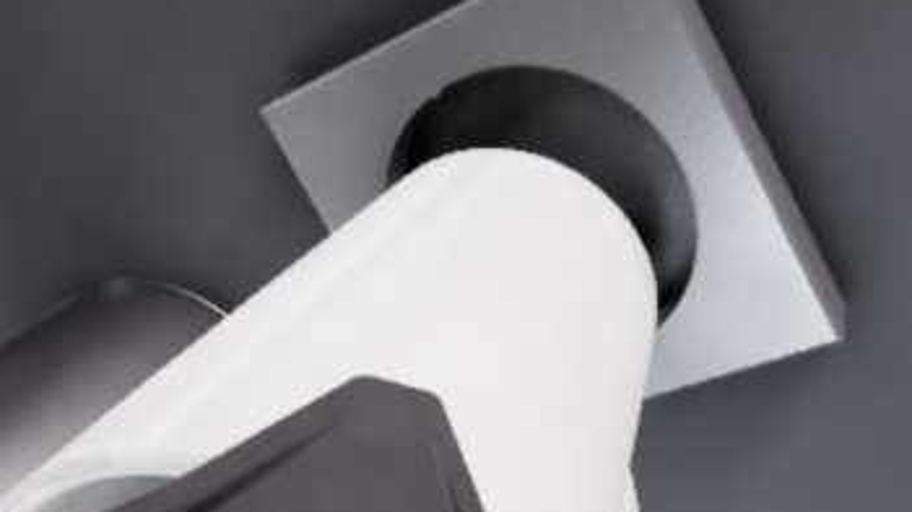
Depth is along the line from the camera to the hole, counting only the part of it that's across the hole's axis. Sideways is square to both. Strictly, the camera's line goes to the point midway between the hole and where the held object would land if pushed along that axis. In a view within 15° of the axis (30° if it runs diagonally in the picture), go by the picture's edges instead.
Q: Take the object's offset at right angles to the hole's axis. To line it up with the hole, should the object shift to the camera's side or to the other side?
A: the camera's side

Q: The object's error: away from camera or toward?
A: Away from the camera.
